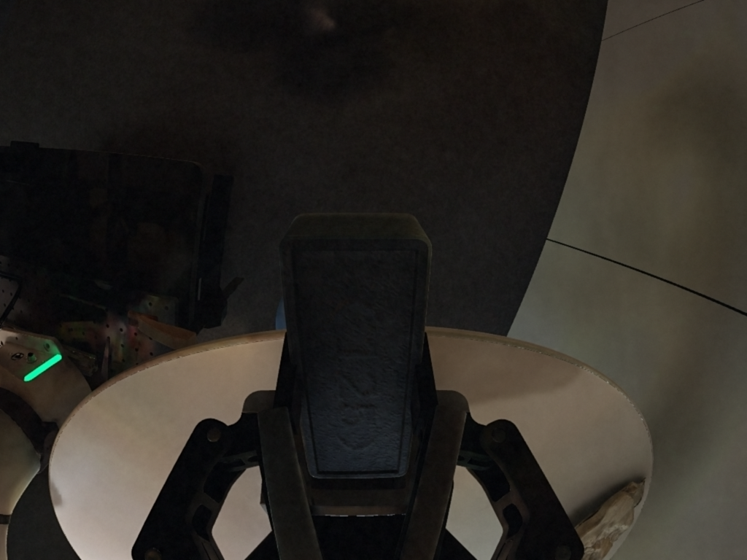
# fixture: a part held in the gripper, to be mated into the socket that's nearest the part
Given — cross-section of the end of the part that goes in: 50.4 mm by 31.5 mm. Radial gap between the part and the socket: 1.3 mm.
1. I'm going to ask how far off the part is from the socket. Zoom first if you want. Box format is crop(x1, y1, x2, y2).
crop(170, 130, 600, 560)
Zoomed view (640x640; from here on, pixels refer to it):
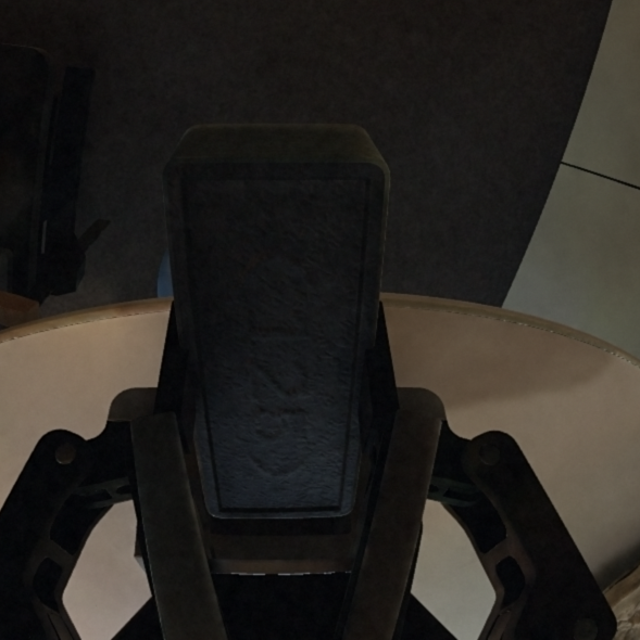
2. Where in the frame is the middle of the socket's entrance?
(278, 493)
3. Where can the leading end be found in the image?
(279, 486)
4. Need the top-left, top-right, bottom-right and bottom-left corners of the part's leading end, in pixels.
(218, 454), (339, 453), (348, 517), (212, 519)
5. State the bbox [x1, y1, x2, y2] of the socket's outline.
[206, 452, 352, 534]
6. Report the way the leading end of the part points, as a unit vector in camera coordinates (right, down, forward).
[-0.02, 0.91, 0.42]
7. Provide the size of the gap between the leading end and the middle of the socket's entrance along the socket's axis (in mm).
8.2
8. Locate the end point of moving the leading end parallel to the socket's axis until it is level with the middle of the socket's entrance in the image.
(278, 493)
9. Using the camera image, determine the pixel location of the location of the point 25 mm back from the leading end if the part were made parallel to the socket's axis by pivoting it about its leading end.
(285, 458)
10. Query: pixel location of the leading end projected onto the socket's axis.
(280, 486)
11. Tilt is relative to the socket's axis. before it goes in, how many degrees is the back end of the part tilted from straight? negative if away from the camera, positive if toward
-15°
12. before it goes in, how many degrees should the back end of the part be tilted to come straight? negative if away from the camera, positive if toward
+15°
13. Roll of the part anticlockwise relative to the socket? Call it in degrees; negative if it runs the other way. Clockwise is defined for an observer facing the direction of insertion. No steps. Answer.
-1
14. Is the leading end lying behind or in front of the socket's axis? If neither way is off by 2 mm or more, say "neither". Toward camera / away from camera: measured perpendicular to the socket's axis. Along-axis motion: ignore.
neither
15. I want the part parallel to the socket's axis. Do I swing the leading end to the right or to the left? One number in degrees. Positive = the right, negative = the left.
-8
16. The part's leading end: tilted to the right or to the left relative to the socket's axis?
Right
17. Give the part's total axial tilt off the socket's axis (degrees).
17
